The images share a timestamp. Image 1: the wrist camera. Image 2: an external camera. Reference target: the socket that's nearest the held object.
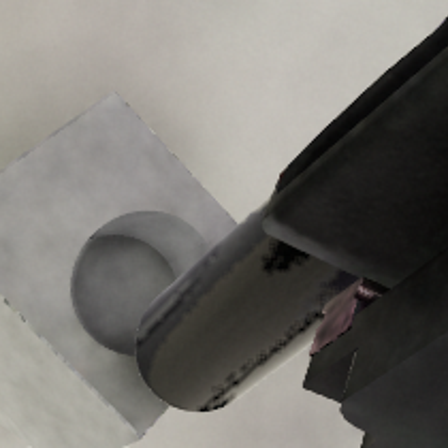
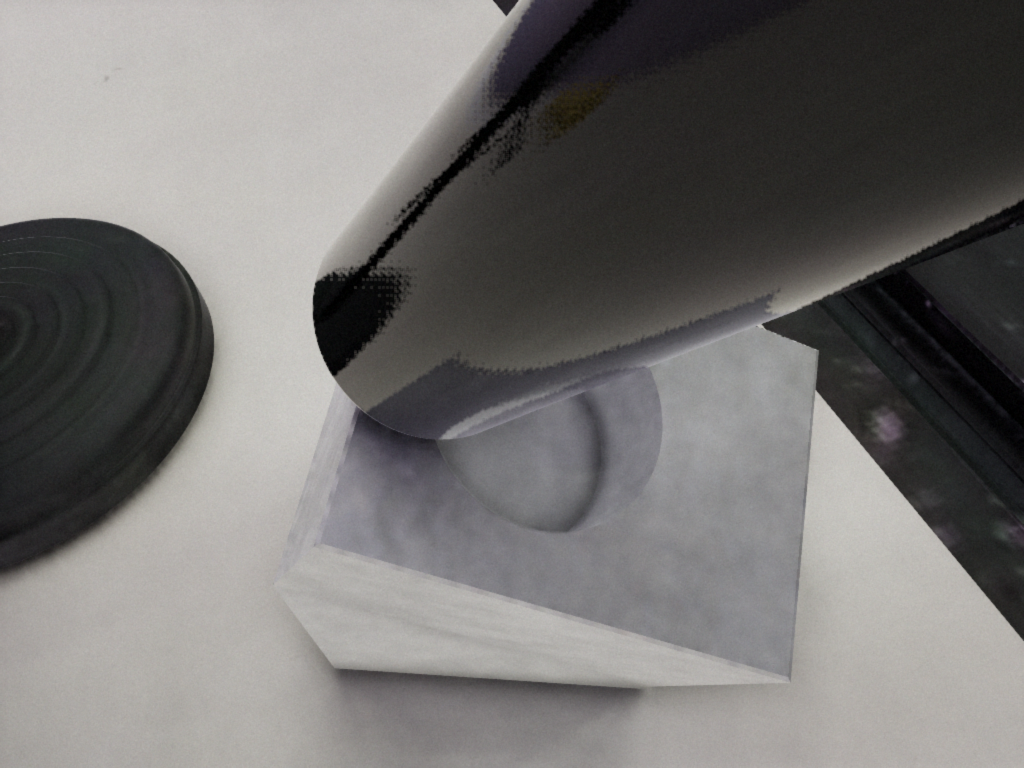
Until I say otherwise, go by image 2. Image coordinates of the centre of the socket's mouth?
(550, 405)
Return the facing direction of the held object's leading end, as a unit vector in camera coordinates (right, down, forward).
[-0.43, 0.20, 0.88]
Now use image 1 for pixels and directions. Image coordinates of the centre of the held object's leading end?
(199, 346)
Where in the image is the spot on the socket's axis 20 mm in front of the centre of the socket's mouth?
(182, 259)
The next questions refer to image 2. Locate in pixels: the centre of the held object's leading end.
(429, 321)
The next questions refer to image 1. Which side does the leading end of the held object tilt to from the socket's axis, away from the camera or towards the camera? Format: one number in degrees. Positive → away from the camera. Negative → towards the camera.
-2.3
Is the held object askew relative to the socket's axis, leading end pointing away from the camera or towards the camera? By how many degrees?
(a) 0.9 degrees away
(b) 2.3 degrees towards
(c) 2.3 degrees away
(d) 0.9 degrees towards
b
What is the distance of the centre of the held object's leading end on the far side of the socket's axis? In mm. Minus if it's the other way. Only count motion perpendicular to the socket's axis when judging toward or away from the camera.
2.6
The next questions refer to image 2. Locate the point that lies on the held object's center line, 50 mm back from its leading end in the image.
(608, 189)
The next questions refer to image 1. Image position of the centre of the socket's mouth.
(147, 280)
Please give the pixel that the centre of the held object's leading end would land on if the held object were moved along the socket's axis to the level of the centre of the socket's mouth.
(191, 350)
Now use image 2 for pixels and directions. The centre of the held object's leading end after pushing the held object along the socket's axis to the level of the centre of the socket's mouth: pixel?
(421, 332)
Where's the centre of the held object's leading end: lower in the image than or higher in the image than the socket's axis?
Higher
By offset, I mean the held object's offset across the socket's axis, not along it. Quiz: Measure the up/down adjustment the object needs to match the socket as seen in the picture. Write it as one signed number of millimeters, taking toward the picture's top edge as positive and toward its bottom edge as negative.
-9.2 mm
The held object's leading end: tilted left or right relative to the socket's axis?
Left
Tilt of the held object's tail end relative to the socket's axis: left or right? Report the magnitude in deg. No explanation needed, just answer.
Right, 5.1 degrees
